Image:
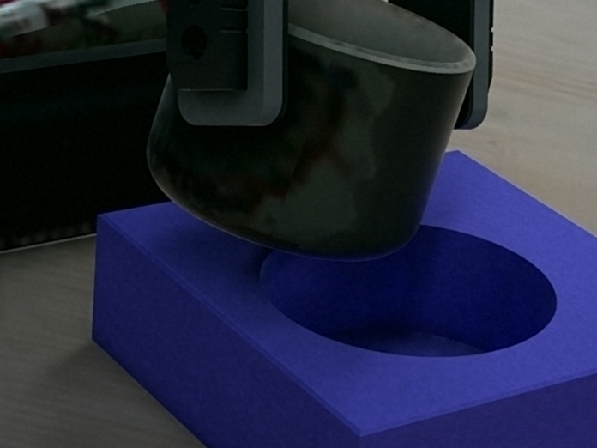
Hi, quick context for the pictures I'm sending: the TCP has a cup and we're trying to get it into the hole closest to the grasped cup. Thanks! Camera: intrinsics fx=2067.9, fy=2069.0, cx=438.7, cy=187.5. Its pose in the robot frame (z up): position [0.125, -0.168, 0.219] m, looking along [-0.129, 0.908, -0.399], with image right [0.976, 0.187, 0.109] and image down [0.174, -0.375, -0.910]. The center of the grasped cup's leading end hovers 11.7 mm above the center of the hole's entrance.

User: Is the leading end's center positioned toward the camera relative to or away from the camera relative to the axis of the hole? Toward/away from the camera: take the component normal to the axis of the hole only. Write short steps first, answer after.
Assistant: Leading end at [274, 212], hole at [409, 285]
Gap along the axis ≈ 11.7 mm
Pushed straight in, it lands at [270, 263]
Its miss has a component of 7.5 px away from the camera
Scale that way ≈ 2.14 px/mm
Offset = 7.5 / 2.14 = 3.5 mm
=> Away

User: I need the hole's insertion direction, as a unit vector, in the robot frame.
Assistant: [0.00, 0.00, -1.00]

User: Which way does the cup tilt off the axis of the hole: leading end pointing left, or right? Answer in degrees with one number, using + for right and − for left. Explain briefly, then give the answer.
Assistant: Leading end at [274, 212]
30 mm back along its center line: [318, 76]
If it were straight, that would be at [286, 75]
The difference has a component of 31.4 px right
At about 5.02 px/mm, that's 31.4 / 5.02 = 6.3 mm
Its tail end leans asin(6.3 / 30) = 12° that way, so its leading end points left
=> -12

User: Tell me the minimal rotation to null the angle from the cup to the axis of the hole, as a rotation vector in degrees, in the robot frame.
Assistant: [10, -10, 0]

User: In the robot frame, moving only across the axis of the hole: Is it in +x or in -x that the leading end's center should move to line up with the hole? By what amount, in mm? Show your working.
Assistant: Move right ≈ 28.9 mm, along [0.98, 0.19, 0.00]
Move away from the camera ≈ -3.5 mm, along [-0.19, 0.98, 0.00]
x: 28.9 × 0.98 + -3.5 × -0.19 = 29.0 mm
=> +x, 29.0 mm

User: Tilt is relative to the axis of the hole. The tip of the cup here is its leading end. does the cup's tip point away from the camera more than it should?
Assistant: no

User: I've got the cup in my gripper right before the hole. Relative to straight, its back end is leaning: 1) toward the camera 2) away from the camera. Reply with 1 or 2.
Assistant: 2
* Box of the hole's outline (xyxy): [260, 222, 556, 357]
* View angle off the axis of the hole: 64°
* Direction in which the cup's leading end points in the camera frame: [-0.31, 0.91, 0.26]
